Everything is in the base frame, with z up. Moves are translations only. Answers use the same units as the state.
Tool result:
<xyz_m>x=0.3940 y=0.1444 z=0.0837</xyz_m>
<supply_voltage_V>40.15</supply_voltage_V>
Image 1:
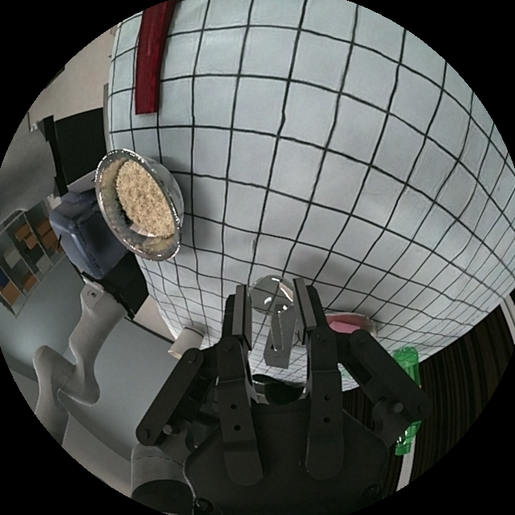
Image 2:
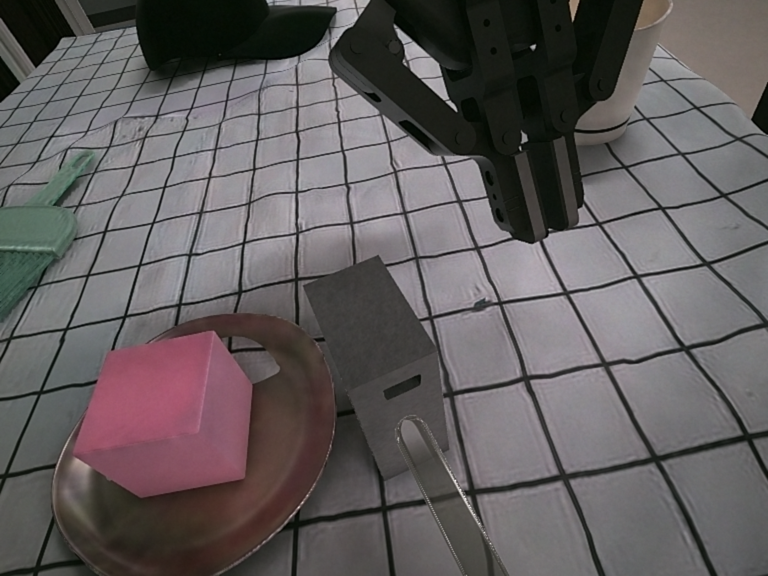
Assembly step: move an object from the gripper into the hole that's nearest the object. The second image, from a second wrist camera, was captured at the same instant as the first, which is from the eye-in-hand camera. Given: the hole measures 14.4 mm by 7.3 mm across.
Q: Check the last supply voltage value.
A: 40.15 V

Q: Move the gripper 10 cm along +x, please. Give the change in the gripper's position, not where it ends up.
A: x=0.1000 y=0.0000 z=0.0000
